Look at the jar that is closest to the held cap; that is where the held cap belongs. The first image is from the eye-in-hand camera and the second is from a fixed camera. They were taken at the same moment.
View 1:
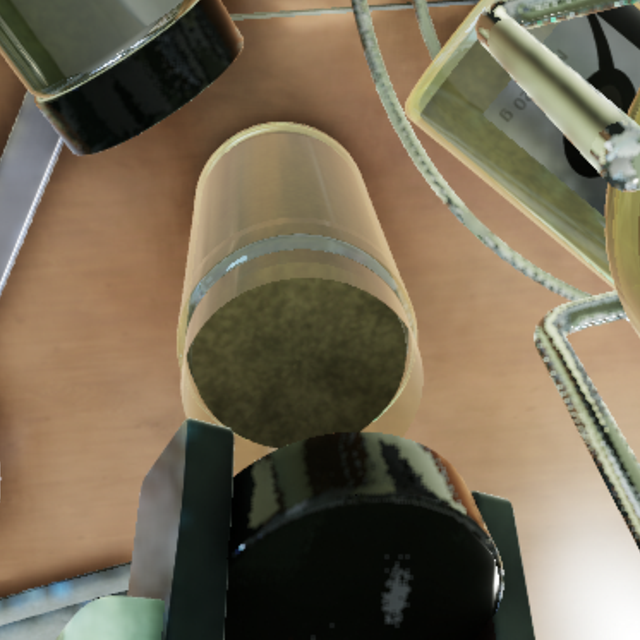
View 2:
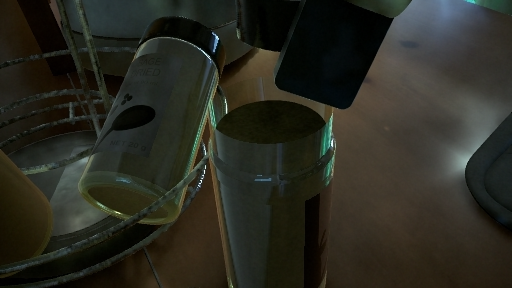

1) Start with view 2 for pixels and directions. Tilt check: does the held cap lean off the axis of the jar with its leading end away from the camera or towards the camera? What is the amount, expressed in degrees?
7° towards
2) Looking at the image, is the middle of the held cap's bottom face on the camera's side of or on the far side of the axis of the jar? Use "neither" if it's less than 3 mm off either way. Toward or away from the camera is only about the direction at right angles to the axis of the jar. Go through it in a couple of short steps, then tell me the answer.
View 2: leading end at (308, 31), jar at (270, 129)
View 1: leading end at (334, 546), jar at (299, 360)
Let g be the gap along the axis, d the offset away from view 2's camera, and s the offset to the right in view 2
s ≈ 12.2 mm
In view 2 it looks 29.5 mm out along the axis: 0.82 g + 0.57 d - 0.03 s = 29.5
In view 1 it looks 1.9 mm across the axis (right is positive): 0.82 d - 0.57 s = 1.9
Solving: g = 28.9 mm, d = 10.8 mm
Answer: Far side
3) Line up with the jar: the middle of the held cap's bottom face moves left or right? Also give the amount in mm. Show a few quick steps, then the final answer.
Leading end at (308, 31), jar at (270, 129)
Gap along the axis ≈ 28.9 mm
Pushed straight on, it lands at (306, 111)
Its miss has a component of 36.1 px right
Scale that way ≈ 2.96 px/mm
Offset = 36.1 / 2.96 = 12.2 mm
Answer: 12.2 mm left
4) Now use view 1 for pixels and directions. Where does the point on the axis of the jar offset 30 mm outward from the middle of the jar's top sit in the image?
(312, 465)
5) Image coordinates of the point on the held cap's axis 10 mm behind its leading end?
(349, 597)
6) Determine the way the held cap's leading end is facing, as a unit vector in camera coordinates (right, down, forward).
[-0.18, -0.49, 0.85]
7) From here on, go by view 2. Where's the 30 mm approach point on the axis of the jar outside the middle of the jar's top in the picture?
(267, 44)
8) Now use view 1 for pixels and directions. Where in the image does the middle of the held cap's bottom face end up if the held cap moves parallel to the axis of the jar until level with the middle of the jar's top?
(319, 436)
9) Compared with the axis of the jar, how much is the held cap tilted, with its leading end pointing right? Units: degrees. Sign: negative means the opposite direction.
-6
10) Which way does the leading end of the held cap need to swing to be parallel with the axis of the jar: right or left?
Right
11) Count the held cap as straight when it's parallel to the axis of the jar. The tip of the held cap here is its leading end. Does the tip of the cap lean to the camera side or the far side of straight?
It leans to the camera side, by 5°.
